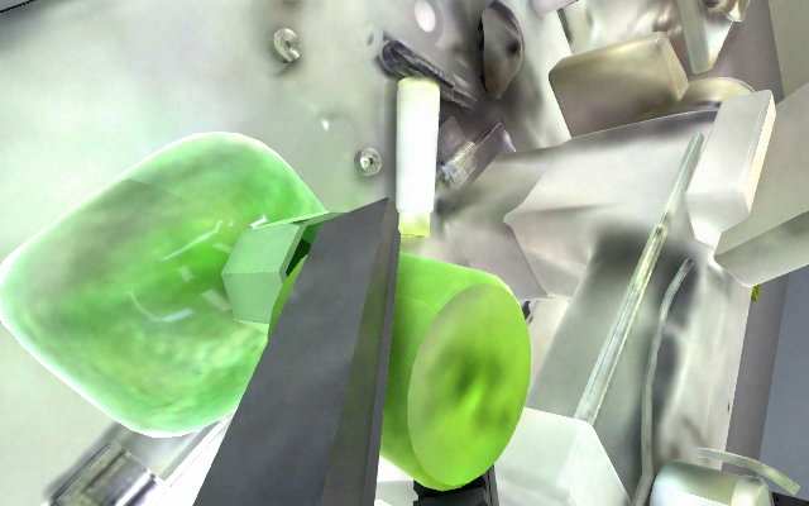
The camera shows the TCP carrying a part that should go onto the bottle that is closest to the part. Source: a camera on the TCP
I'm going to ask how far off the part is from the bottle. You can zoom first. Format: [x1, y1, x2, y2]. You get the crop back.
[150, 120, 520, 490]
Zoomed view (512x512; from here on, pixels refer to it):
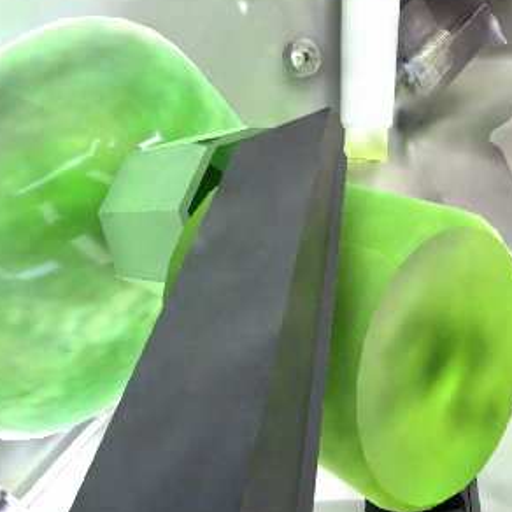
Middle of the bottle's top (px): (267, 217)
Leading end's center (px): (273, 285)
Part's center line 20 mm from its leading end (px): (372, 315)
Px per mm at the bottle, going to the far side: 5.2
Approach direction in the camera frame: [-0.68, 0.04, 0.73]
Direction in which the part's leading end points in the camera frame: [-0.70, -0.07, 0.71]
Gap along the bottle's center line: 7 mm
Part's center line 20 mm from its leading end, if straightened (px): (370, 297)
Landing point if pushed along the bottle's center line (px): (245, 282)

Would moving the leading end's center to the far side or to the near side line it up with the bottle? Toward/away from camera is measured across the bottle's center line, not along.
Far side

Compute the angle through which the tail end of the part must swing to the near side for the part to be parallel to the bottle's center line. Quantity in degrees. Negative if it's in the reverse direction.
+2

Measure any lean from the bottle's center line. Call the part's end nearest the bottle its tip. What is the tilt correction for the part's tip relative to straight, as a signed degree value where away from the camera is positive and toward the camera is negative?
+2°

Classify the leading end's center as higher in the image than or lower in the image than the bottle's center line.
Lower

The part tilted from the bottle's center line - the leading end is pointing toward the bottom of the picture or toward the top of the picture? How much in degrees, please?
6° up

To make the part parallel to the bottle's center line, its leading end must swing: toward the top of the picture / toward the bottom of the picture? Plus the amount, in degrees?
6° down
